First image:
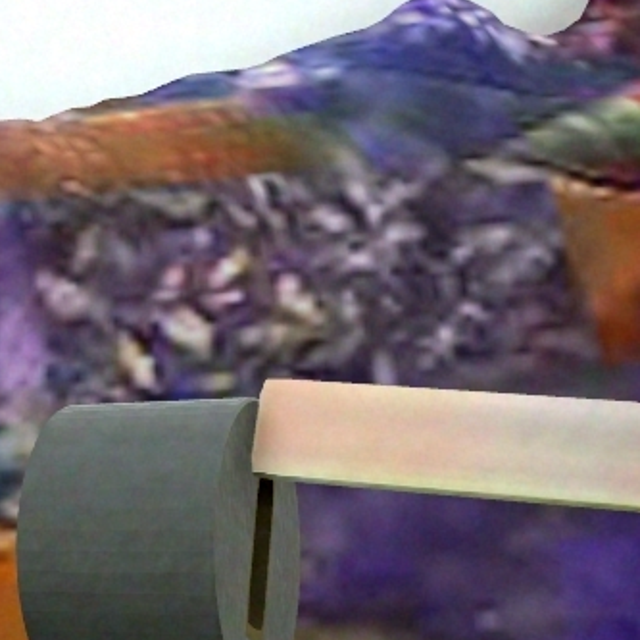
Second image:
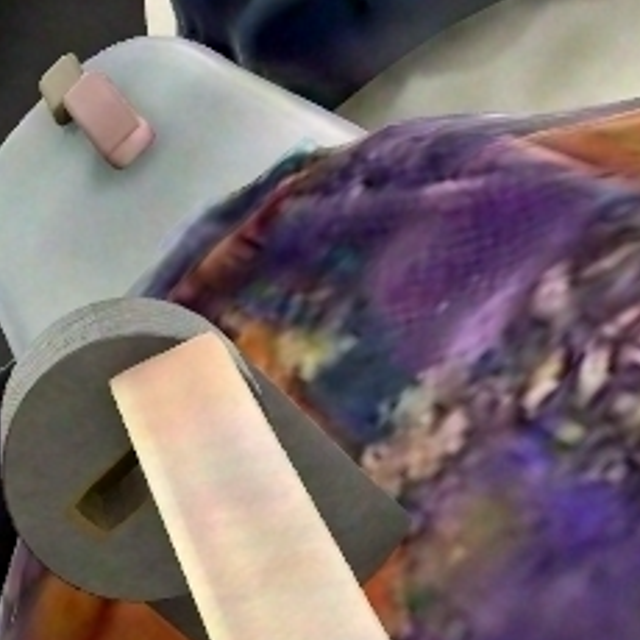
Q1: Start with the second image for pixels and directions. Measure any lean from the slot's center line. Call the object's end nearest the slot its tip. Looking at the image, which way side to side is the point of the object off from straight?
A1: Left
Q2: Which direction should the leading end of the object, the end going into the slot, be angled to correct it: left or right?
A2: right
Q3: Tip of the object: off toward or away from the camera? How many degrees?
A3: Toward, 10°
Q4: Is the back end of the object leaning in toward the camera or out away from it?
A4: away
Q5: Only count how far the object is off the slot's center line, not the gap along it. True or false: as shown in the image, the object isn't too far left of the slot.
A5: True
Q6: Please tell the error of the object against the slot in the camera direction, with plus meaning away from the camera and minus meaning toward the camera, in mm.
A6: -18.6 mm
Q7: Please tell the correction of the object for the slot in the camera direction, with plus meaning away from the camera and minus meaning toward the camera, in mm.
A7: +18.6 mm
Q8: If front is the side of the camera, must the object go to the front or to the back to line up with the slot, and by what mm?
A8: To the back, 18.6 mm.
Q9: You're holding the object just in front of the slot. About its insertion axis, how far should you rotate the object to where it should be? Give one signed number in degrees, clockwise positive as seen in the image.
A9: -20°
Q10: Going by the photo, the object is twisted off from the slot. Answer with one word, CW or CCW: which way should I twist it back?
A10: CCW
